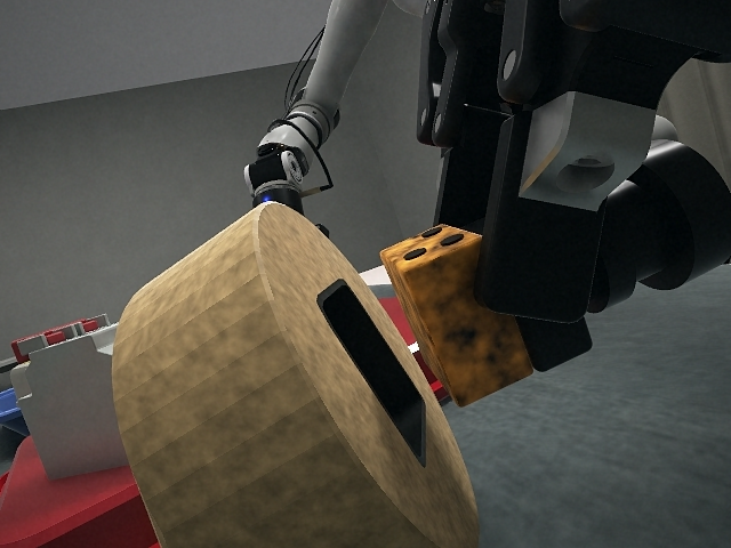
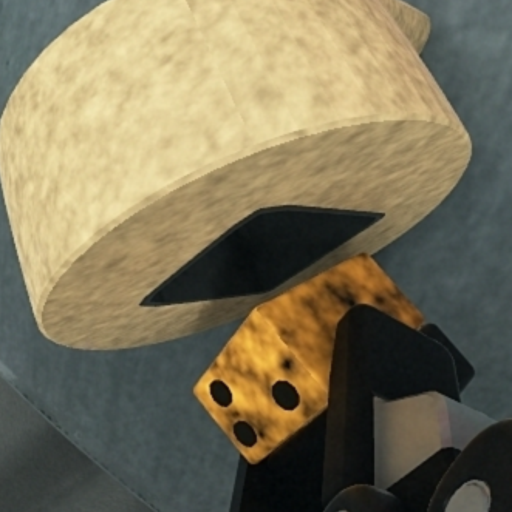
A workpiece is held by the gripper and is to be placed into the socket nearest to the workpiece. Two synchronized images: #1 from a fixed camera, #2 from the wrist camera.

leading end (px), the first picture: (415, 324)
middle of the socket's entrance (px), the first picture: (378, 359)
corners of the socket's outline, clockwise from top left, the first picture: (318, 305), (345, 281), (422, 398), (420, 460)
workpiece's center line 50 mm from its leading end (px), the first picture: (605, 237)
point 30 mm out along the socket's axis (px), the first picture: (488, 292)
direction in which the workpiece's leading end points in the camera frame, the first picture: [-0.91, 0.41, -0.06]
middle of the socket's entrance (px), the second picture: (265, 258)
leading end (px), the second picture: (279, 318)
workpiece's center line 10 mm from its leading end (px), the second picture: (313, 359)
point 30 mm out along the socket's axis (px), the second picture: (329, 401)
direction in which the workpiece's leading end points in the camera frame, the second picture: [-0.64, -0.74, 0.21]
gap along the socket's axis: 12.1 mm
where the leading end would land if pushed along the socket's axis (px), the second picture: (254, 261)
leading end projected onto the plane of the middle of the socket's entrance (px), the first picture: (371, 351)
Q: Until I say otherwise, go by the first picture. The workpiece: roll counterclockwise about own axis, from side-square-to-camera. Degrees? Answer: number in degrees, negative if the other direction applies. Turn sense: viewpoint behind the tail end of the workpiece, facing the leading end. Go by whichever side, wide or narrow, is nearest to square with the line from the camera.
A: 21
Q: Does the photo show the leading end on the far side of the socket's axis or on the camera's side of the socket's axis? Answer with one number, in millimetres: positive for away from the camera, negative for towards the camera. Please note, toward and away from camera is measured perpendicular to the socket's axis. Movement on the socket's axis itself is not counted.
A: -1.4
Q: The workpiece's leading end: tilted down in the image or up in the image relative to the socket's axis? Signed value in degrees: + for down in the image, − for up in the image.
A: -6
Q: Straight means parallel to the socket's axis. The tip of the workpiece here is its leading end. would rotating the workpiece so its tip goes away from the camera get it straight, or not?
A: yes
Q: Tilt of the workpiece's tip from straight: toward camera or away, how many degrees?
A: Toward, 15°
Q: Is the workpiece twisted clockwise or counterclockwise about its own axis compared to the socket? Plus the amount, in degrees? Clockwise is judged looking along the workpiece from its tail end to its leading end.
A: counterclockwise, 11°
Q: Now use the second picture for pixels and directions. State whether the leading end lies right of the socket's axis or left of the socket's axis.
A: left
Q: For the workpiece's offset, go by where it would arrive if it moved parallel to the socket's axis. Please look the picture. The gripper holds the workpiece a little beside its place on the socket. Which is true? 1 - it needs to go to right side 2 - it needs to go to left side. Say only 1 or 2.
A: 1
